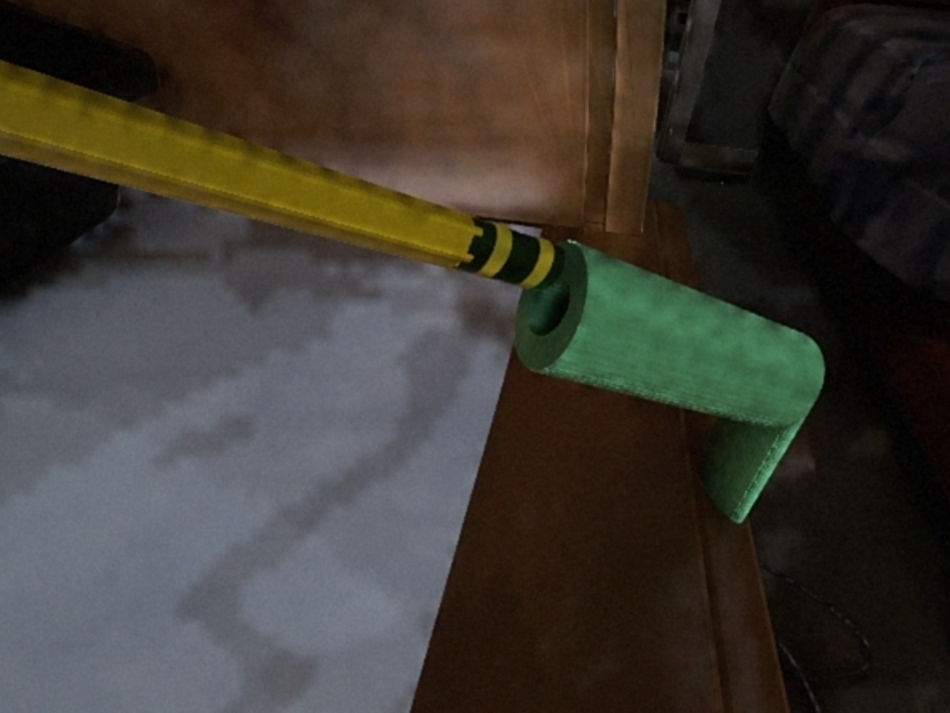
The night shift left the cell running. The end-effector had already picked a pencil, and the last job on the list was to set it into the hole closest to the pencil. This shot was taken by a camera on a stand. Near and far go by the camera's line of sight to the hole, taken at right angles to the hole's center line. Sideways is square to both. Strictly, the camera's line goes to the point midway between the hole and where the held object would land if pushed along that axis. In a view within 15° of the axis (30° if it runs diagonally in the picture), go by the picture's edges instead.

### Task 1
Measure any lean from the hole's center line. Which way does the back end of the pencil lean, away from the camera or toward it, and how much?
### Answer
Toward the camera, 7 degrees.

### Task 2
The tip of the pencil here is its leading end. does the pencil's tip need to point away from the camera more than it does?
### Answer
no

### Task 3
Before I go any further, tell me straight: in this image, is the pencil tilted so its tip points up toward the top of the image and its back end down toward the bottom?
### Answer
Yes

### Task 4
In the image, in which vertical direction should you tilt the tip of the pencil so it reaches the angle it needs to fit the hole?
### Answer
Down

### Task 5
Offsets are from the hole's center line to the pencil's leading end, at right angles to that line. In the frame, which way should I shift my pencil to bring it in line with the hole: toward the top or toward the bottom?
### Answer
bottom

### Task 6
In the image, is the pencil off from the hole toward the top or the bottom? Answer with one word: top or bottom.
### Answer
top

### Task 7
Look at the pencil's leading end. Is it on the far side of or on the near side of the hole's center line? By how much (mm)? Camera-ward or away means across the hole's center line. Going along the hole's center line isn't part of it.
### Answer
Near side, 2.0 mm
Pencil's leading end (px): (553, 268)
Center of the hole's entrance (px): (547, 306)
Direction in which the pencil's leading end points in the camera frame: [0.80, 0.04, 0.60]
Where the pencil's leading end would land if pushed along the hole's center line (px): (566, 273)
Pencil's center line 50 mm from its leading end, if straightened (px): (96, 102)
